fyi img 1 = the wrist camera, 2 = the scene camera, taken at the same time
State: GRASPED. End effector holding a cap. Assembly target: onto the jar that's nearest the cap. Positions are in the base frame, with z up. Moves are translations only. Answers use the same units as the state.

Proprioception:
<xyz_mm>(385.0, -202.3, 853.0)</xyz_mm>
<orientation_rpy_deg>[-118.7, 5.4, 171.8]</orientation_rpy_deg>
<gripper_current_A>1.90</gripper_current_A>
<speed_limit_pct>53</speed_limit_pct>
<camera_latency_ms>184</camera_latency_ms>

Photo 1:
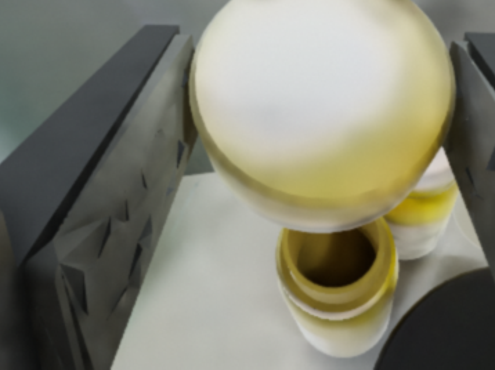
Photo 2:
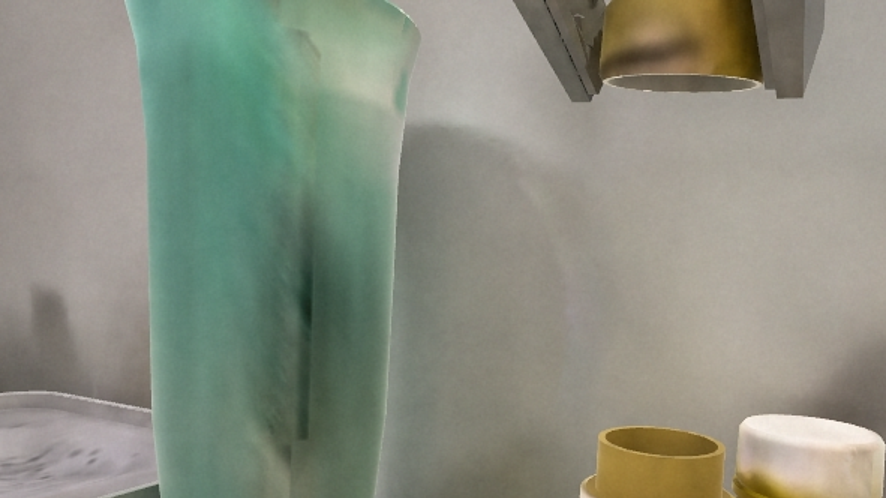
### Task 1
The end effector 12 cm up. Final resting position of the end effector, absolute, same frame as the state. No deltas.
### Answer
(385.0, -202.3, 973.0)
